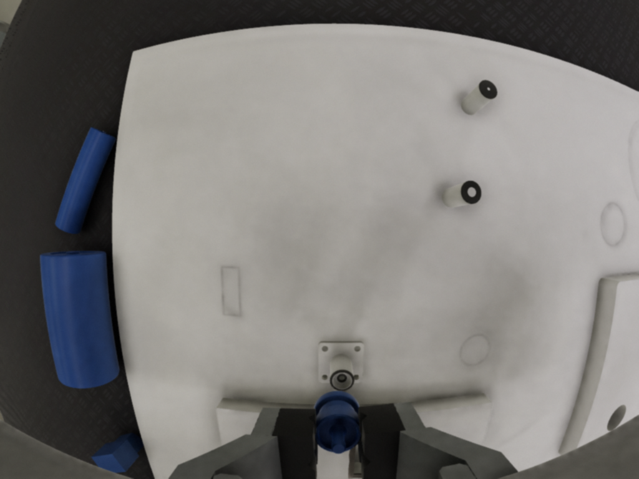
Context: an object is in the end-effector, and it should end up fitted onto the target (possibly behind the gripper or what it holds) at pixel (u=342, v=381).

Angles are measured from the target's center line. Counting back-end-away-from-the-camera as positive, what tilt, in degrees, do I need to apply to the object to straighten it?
4.3 degrees
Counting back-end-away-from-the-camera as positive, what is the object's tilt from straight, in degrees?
-4.3 degrees
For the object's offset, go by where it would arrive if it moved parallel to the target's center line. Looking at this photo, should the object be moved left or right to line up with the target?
It should be moved right.
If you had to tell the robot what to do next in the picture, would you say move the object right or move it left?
I'd say move it right.
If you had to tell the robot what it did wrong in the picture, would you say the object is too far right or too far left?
I'd say it's too far left.
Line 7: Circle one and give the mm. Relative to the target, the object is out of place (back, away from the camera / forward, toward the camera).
Back, away from the camera, 5.3 mm
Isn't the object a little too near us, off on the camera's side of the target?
No
